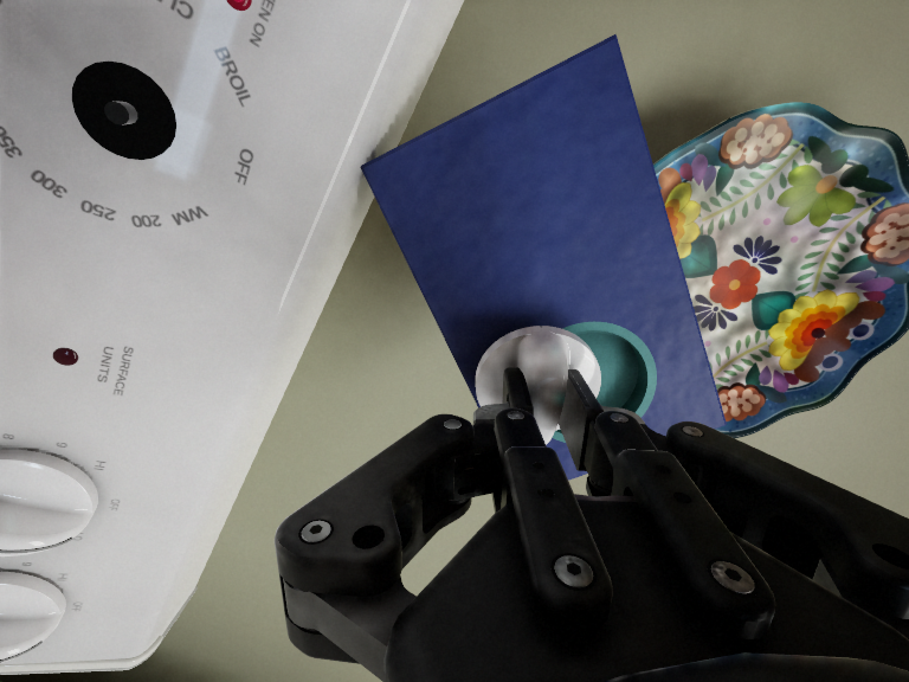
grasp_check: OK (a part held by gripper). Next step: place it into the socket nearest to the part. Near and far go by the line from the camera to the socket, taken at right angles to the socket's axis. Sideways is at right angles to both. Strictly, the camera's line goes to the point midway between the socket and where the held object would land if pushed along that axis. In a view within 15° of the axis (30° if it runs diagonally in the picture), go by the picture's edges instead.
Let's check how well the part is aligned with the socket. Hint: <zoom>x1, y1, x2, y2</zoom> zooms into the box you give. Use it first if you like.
<zoom>310, 140, 720, 550</zoom>
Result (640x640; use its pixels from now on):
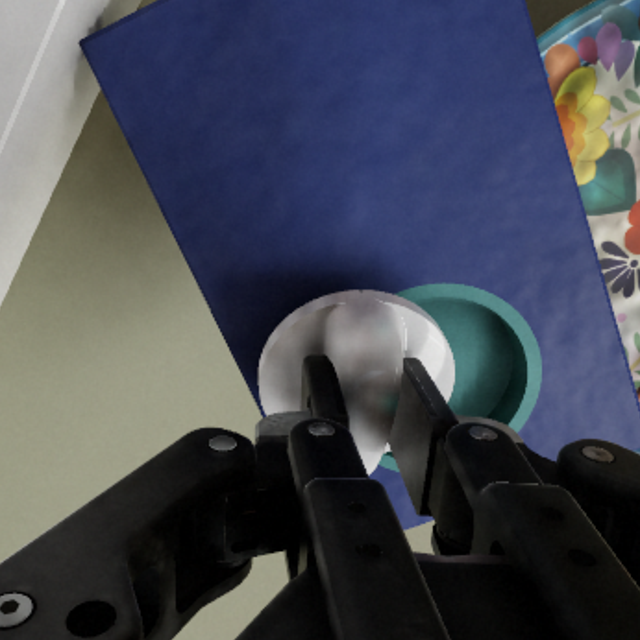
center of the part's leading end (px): (352, 373)
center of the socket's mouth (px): (433, 384)
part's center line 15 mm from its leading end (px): (362, 408)
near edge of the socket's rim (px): (396, 307)
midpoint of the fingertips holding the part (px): (355, 393)
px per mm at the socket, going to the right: 3.6
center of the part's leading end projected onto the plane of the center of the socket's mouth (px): (347, 359)
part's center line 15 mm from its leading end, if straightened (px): (362, 398)
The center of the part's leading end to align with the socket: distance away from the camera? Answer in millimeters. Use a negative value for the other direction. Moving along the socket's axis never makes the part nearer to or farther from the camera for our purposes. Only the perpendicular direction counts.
18.3
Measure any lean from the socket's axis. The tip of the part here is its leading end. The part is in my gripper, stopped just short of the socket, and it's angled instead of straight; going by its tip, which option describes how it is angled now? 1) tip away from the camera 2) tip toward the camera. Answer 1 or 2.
2
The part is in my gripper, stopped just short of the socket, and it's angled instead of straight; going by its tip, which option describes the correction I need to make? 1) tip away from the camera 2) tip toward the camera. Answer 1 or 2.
1
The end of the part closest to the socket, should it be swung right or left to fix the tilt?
It should be swung left.
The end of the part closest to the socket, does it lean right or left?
It leans right.
